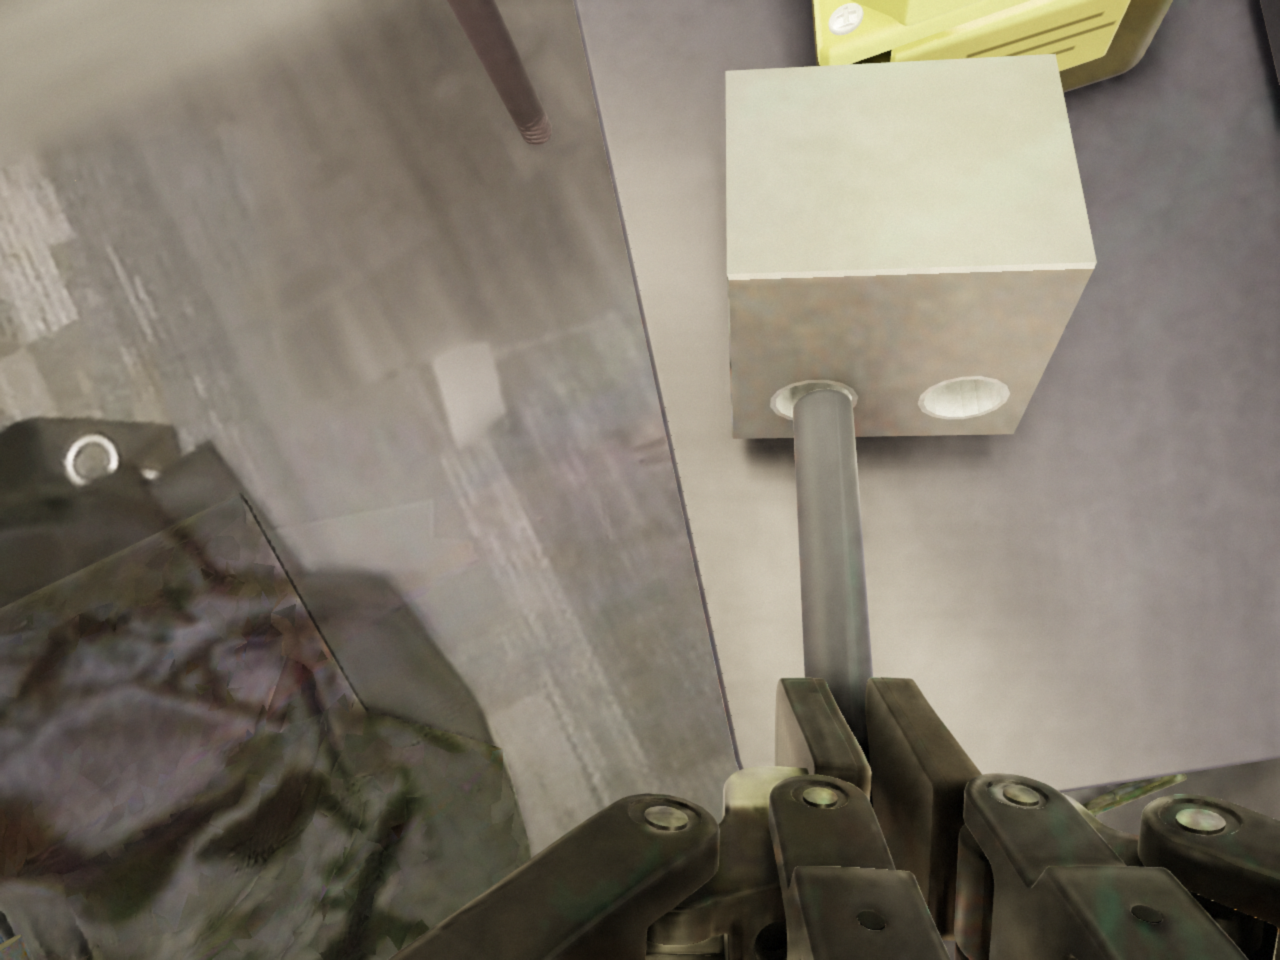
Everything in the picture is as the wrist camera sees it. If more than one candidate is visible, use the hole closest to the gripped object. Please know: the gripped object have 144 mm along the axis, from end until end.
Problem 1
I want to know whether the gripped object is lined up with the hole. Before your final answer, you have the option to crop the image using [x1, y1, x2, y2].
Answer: [680, 350, 980, 650]
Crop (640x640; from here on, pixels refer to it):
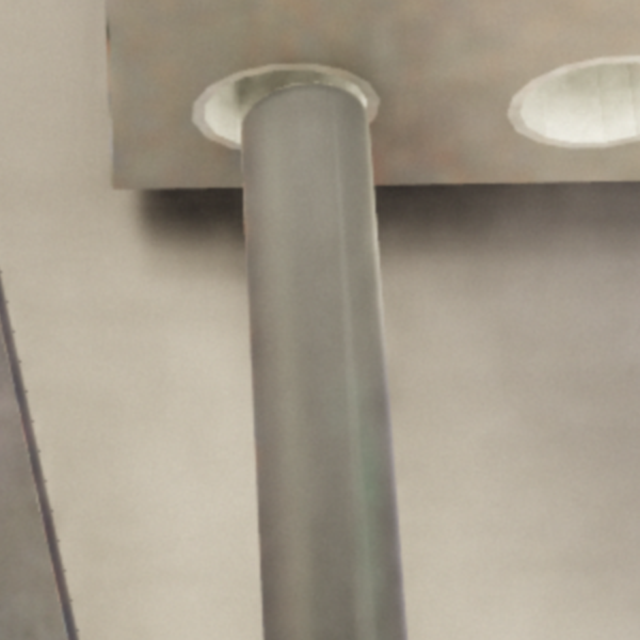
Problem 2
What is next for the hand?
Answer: Shift the gripped object 1.7 mm to the left and 1.7 mm away from the viewer. Then slide it straight in.
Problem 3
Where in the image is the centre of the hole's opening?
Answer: x=285, y=110
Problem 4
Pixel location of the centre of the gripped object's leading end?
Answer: x=304, y=105
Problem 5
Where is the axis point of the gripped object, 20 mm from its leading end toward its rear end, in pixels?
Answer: x=317, y=305
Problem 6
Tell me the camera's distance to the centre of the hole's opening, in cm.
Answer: 20.2 cm
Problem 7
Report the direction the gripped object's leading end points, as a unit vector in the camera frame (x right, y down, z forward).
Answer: [0.02, -0.89, 0.45]
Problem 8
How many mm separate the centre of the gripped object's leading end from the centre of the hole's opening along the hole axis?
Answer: 0.6 mm
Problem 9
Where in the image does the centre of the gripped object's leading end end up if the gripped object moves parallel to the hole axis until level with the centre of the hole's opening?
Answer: x=303, y=99
